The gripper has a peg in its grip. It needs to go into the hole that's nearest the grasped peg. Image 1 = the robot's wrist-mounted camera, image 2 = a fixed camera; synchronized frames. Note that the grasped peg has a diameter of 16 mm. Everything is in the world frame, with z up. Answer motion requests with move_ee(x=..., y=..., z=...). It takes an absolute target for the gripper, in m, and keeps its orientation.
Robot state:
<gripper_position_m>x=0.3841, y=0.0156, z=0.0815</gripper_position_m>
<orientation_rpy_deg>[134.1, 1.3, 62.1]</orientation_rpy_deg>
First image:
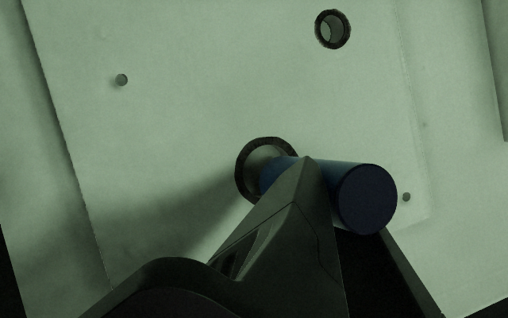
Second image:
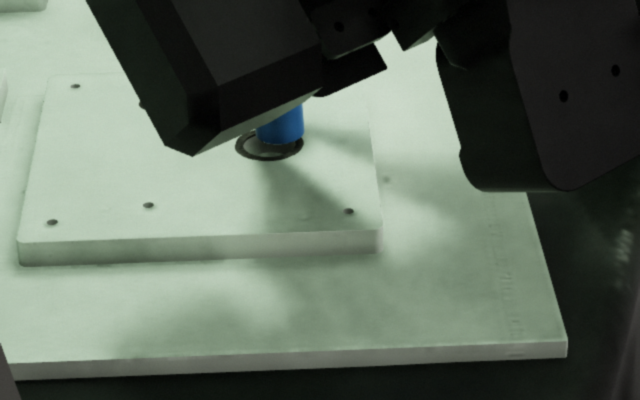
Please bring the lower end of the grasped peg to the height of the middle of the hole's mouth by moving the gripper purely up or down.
move_ee(x=0.3841, y=0.0156, z=0.0794)
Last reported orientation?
[134.1, 1.3, 62.1]
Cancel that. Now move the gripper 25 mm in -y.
move_ee(x=0.3841, y=-0.0094, z=0.0815)
